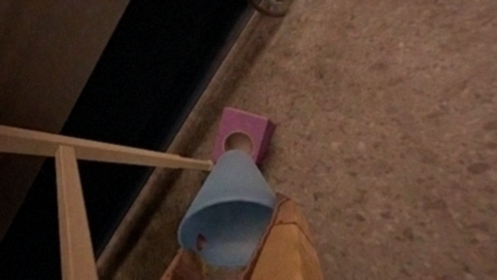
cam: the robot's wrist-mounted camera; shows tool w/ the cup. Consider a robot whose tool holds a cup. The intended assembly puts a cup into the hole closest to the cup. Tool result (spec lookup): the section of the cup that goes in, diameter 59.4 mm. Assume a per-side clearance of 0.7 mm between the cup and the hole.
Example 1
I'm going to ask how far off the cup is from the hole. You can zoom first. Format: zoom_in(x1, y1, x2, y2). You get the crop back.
zoom_in(100, 60, 300, 260)
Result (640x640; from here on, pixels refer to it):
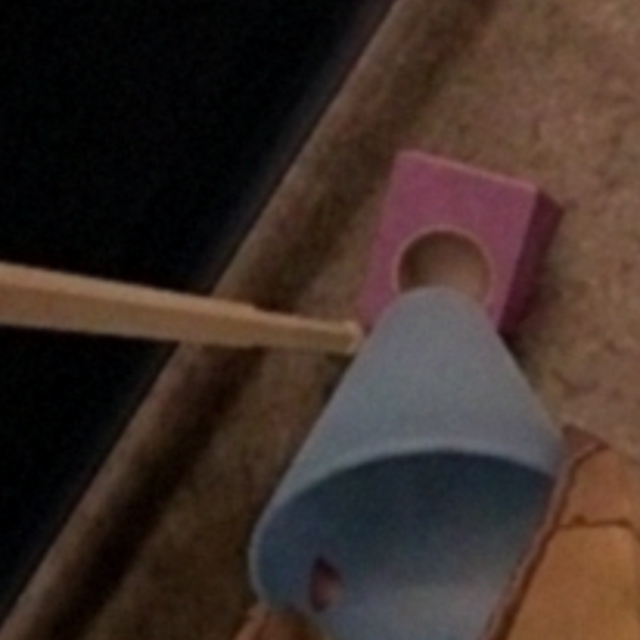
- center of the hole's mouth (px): x=443, y=277
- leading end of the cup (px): x=433, y=331
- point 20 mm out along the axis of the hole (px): x=439, y=285
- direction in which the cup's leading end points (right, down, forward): [-0.07, -0.48, 0.87]
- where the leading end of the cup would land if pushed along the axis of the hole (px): x=465, y=255
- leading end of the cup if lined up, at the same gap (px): x=397, y=366
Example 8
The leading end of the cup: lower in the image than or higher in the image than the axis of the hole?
higher
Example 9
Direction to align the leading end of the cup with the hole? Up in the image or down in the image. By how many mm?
14.7 mm down
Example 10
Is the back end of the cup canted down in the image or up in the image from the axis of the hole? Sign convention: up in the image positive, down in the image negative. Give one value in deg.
-17
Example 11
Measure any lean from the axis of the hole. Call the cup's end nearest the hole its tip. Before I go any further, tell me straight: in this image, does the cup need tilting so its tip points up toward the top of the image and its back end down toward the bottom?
No
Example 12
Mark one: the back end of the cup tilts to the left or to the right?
right
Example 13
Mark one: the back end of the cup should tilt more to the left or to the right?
left
